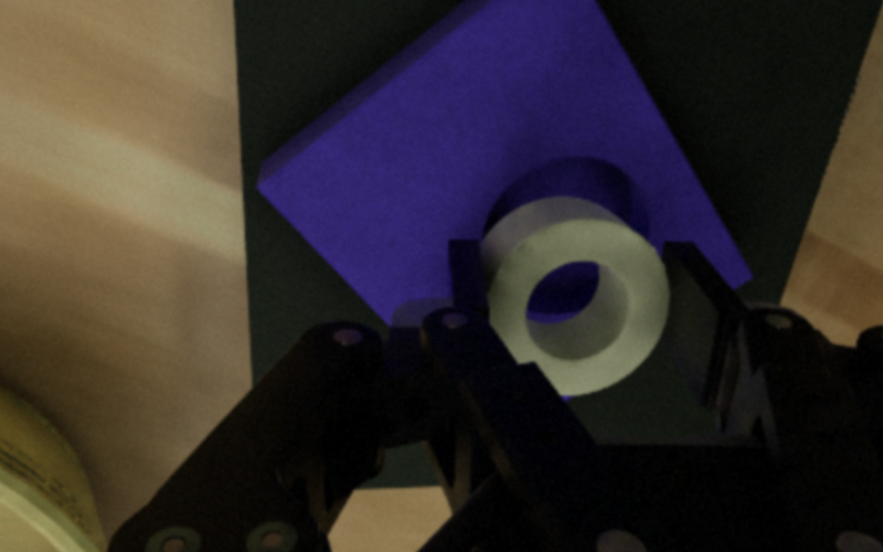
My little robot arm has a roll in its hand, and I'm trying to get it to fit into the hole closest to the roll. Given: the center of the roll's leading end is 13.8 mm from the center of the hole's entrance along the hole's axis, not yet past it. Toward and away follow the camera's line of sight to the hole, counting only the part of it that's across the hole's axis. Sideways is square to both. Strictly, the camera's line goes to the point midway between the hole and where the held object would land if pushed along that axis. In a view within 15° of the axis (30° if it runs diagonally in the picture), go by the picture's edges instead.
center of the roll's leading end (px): [553, 280]
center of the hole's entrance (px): [566, 239]
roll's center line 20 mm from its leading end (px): [578, 312]
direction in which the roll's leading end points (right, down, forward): [-0.13, -0.36, 0.92]
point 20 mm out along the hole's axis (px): [591, 274]
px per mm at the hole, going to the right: 3.8
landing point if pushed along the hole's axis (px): [538, 256]
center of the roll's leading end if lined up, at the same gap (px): [583, 262]
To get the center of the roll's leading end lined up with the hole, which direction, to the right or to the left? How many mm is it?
right, 8.5 mm
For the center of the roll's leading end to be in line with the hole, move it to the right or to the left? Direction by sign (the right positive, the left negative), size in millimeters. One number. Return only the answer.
8.5
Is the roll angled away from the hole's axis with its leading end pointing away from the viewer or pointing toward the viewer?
away
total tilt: 7°
